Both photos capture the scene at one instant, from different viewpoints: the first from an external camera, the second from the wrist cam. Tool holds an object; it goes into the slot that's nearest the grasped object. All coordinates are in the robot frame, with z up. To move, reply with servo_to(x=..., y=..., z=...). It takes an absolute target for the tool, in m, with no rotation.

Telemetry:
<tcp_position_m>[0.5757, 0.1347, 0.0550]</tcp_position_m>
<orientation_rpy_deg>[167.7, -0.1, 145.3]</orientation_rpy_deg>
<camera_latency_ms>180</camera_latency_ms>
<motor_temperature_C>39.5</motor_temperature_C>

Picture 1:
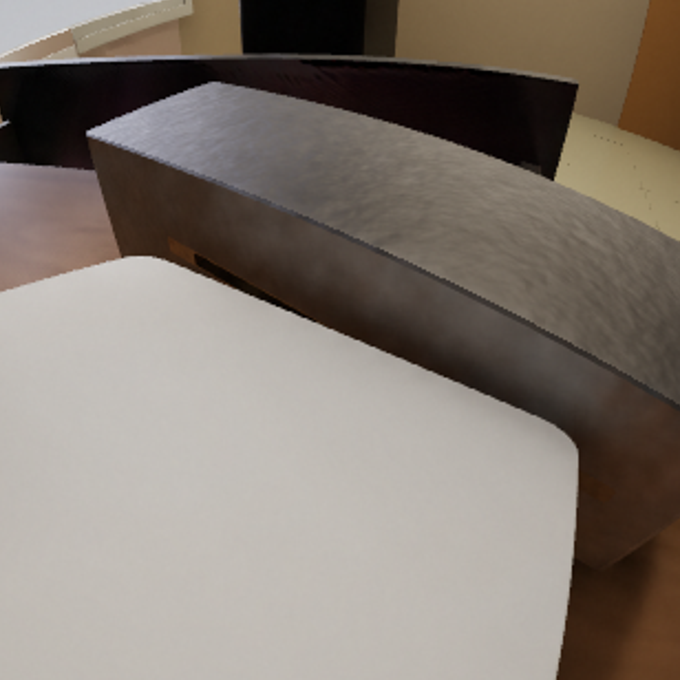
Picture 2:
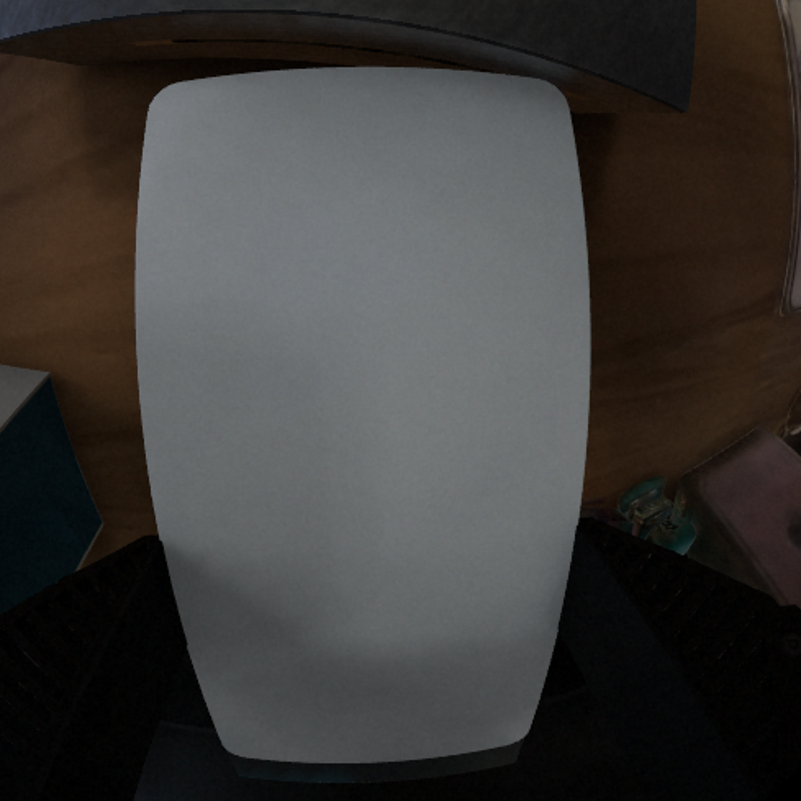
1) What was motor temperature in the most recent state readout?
39.5 C

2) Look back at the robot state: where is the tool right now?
[0.5757, 0.1347, 0.0550]
